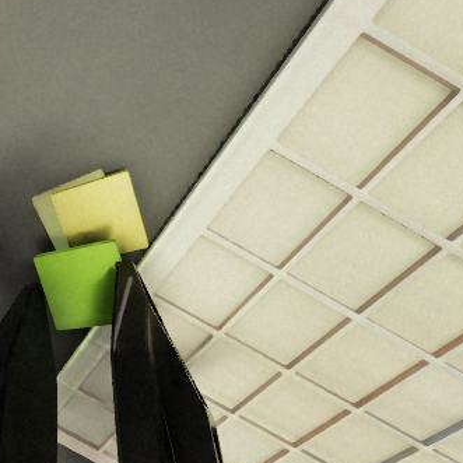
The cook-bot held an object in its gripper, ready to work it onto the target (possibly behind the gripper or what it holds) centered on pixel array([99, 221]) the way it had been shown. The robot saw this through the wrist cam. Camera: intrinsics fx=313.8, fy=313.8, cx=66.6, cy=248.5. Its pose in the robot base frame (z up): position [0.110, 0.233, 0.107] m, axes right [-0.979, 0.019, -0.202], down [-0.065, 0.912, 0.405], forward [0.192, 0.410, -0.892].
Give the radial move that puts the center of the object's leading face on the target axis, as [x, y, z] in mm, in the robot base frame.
[-2.6, -17.3, 0.0]

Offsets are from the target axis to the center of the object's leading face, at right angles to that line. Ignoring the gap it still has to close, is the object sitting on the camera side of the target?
No

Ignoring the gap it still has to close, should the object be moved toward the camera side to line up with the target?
Yes

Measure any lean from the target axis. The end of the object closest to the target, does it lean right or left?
It leans right.

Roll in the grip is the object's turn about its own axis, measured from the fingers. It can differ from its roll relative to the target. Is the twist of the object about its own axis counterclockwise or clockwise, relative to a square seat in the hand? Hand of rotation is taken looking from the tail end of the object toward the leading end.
Clockwise

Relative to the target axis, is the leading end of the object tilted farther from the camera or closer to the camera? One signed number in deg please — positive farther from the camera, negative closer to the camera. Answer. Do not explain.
4

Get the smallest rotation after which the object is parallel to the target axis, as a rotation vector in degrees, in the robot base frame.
[-5, -4, 0]

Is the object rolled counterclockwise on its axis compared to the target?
No

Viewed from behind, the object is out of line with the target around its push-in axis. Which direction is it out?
Clockwise

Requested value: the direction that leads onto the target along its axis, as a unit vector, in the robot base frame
[0.00, 0.00, -1.00]

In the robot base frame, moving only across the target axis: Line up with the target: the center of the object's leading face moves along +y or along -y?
-y
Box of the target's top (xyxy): [49, 170, 149, 265]
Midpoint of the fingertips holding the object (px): [81, 275]
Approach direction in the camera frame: [0.20, -0.41, 0.89]
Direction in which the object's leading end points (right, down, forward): [0.27, -0.31, 0.91]
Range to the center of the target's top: 10.6 cm
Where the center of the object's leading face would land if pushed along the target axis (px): [91, 266]
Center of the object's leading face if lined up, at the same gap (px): [94, 235]
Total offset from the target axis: 17.5 mm
